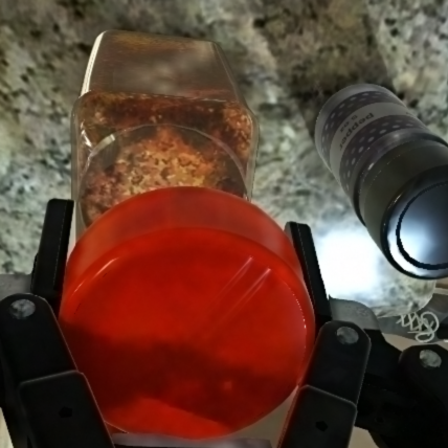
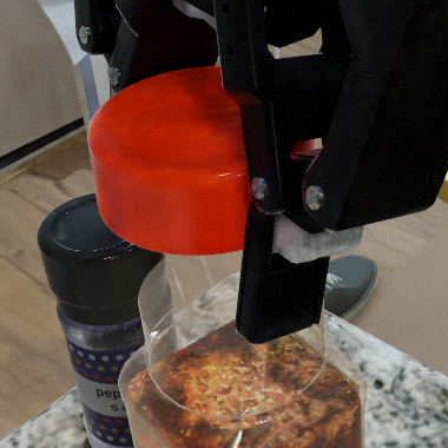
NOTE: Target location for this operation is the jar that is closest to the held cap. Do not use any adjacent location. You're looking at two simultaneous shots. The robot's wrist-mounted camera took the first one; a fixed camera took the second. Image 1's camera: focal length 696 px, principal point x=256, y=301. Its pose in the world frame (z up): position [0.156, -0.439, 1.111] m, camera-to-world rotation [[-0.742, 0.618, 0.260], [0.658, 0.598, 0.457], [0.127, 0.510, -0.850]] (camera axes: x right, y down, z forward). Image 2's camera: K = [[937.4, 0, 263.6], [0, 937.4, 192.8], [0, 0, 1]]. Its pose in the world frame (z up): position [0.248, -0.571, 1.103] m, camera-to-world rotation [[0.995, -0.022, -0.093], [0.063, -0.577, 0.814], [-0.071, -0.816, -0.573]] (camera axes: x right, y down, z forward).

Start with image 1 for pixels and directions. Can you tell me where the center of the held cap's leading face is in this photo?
x=185, y=296
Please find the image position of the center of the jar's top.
x=165, y=239
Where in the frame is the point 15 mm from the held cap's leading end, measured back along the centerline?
x=188, y=331
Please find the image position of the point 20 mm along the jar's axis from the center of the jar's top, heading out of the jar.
x=166, y=273
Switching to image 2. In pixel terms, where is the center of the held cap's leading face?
x=209, y=189
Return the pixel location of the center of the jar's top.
x=230, y=289
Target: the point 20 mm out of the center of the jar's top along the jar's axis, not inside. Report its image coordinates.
x=223, y=231
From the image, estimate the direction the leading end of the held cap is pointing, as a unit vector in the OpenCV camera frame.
[0.06, 0.83, 0.56]
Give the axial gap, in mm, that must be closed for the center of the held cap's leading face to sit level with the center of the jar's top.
31.7 mm
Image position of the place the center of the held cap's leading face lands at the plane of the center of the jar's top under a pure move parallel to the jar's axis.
x=220, y=282
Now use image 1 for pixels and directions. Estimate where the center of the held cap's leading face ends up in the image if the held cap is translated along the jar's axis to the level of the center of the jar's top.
x=180, y=238
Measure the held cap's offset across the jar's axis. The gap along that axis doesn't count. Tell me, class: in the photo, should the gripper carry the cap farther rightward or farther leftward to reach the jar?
It should carry it farther leftward.
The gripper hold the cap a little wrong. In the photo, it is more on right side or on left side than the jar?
Right side
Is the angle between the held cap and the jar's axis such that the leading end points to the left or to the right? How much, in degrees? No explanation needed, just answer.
0.2° left
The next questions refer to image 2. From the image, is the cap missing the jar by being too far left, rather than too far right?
Yes
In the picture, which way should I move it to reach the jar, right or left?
right
